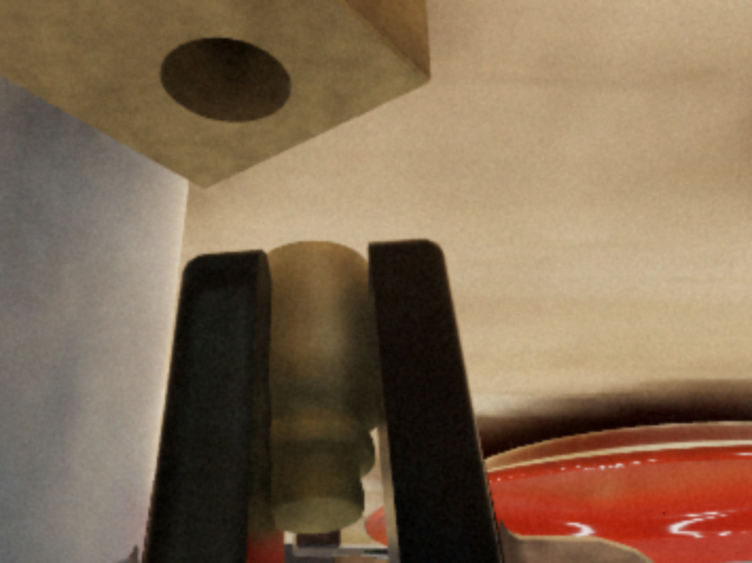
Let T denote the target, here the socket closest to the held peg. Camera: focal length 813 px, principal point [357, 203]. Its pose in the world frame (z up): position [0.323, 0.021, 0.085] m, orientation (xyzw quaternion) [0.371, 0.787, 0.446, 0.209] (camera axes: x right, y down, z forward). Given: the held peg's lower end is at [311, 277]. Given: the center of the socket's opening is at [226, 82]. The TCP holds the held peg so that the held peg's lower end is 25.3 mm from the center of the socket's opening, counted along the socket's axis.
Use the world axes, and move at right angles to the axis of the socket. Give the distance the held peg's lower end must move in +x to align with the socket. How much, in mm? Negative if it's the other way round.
6
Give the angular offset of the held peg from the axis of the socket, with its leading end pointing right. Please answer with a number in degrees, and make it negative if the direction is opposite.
-2.0
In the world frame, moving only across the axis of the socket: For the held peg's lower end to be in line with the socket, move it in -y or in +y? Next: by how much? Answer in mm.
9 mm -y
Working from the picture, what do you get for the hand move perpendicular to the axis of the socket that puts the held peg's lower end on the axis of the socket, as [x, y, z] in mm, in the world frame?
[6.3, -8.7, 0.0]
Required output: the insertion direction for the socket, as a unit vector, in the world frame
[0.00, 0.00, -1.00]
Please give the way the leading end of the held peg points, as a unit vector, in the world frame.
[0.18, 0.07, -0.98]
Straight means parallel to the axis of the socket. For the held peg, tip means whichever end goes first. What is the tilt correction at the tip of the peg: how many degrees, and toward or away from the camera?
11.0° toward the camera
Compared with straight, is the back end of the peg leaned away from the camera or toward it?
Toward the camera
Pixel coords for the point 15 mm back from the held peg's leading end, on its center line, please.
[315, 410]
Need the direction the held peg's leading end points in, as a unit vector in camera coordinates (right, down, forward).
[-0.06, -0.75, 0.66]
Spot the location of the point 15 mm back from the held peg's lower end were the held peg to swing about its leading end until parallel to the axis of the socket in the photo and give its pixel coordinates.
[306, 421]
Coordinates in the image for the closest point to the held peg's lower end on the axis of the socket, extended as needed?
[206, 274]
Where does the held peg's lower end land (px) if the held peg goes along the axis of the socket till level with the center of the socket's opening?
[317, 86]
